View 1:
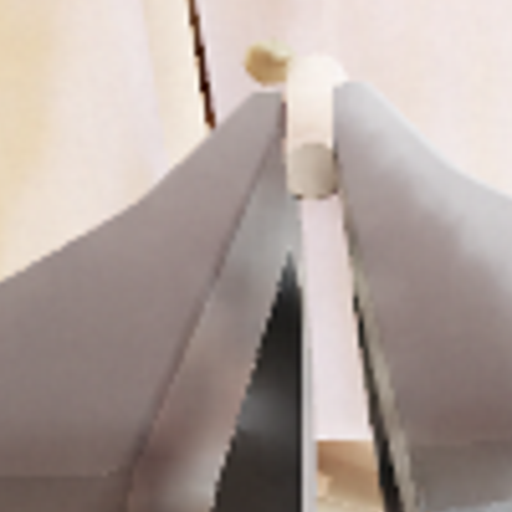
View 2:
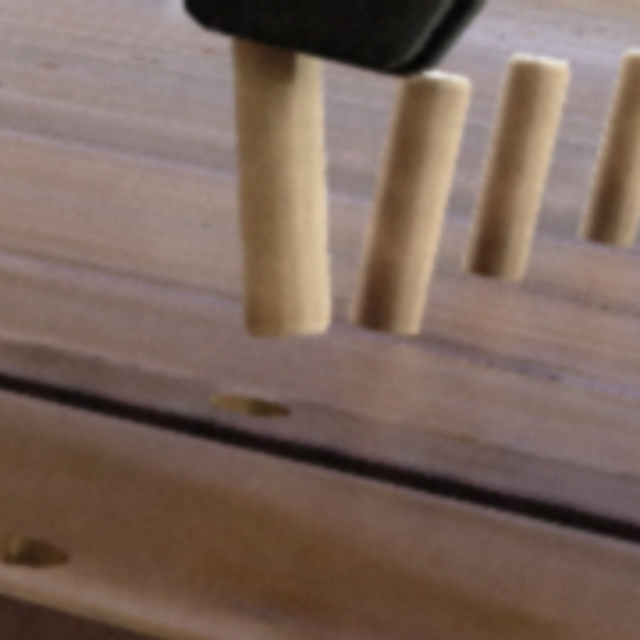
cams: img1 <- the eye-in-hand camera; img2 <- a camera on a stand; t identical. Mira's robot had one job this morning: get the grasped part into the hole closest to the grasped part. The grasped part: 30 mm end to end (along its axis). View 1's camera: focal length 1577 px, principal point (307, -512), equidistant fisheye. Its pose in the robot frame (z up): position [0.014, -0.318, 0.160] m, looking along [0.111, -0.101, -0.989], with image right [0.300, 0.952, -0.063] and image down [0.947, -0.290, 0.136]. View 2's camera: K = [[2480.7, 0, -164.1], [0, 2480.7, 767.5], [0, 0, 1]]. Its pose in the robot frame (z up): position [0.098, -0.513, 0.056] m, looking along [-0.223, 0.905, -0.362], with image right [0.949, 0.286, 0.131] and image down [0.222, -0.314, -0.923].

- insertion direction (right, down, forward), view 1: [0.06, -0.14, 0.99]
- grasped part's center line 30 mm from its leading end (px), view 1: (312, 170)
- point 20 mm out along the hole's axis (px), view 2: (311, 89)
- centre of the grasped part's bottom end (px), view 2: (287, 335)

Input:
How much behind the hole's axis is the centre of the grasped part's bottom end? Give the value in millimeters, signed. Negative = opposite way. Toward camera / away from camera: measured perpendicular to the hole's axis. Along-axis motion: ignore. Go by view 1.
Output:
-1

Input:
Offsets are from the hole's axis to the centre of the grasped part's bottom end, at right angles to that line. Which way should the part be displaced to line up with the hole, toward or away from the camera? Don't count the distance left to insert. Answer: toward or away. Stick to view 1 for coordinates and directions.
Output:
away
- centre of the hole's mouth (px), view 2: (250, 405)
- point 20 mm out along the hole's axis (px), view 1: (251, 170)
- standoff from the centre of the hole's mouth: 4 mm
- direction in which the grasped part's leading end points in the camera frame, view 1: [0.02, 0.14, 0.99]
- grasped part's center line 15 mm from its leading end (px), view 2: (278, 100)
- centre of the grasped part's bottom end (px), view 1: (317, 80)
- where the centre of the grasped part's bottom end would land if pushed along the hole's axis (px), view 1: (319, 60)

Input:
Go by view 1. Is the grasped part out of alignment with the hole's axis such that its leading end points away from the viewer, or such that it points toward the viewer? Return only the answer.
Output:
away
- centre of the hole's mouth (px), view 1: (270, 62)
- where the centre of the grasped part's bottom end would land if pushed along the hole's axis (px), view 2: (275, 396)
